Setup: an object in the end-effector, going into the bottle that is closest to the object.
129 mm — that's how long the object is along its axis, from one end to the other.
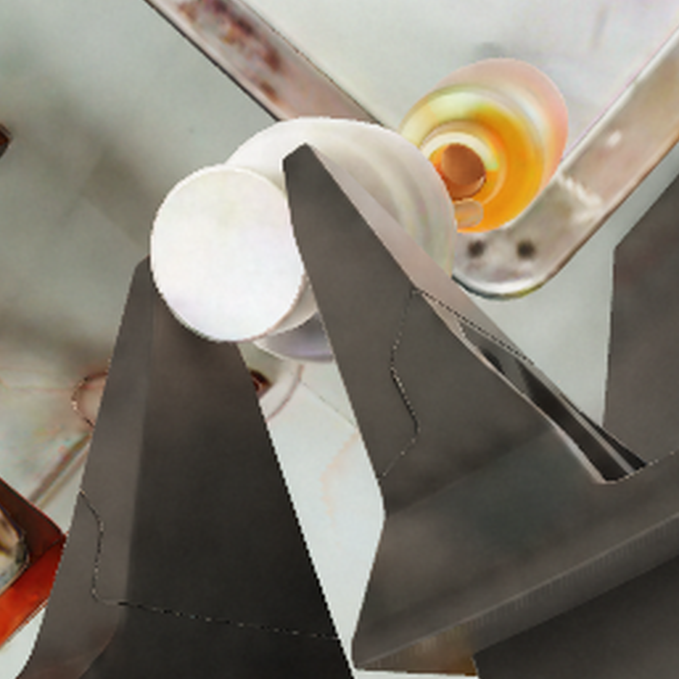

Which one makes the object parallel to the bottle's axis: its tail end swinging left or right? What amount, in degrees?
5.9° right

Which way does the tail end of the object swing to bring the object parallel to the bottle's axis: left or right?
right

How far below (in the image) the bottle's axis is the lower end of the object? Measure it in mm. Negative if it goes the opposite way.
9.1

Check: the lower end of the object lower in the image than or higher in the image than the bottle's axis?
lower

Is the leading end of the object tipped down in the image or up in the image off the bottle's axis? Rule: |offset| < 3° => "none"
down

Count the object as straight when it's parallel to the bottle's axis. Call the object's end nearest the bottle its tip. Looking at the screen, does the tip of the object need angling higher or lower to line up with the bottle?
Higher
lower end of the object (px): [471, 212]
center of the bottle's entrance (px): [454, 172]
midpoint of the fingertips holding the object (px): [237, 224]
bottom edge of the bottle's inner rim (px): [454, 201]
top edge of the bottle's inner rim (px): [455, 142]
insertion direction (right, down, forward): [0.31, -0.10, 0.95]

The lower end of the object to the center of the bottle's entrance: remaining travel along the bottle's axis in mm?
Hard to tell from nearly end-on: about 0 to 13 mm. A side view would help.
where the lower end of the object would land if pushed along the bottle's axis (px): [473, 209]
